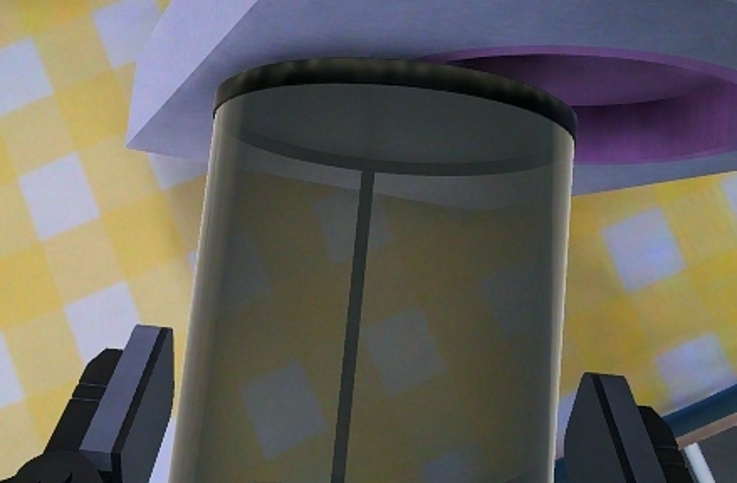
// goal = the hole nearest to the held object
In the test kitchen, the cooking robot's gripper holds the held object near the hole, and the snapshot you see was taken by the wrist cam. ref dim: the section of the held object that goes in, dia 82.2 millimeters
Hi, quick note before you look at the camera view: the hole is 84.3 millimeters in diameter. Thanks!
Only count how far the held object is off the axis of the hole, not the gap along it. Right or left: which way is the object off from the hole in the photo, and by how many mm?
Left, 36.2 mm

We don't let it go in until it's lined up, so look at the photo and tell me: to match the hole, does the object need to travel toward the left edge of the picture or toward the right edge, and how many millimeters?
Toward the right edge, 36.2 mm

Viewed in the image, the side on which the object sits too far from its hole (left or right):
Left
